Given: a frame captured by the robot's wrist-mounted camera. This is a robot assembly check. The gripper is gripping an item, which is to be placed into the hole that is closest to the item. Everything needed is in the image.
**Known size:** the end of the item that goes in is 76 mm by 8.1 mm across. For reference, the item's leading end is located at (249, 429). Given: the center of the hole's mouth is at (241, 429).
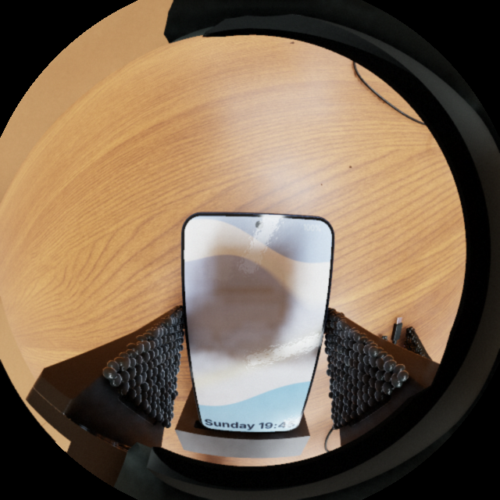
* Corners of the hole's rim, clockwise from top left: (195, 420), (287, 424), (289, 432), (193, 427)
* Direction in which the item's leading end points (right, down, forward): [-0.03, 1.00, 0.07]
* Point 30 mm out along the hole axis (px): (241, 409)
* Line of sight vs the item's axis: 31.7 deg
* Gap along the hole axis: 4.0 mm
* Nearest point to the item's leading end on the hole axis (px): (241, 426)
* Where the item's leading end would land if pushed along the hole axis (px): (249, 431)
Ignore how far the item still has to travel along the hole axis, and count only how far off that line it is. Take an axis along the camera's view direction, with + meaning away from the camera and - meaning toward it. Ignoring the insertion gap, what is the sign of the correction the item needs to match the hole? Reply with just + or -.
+
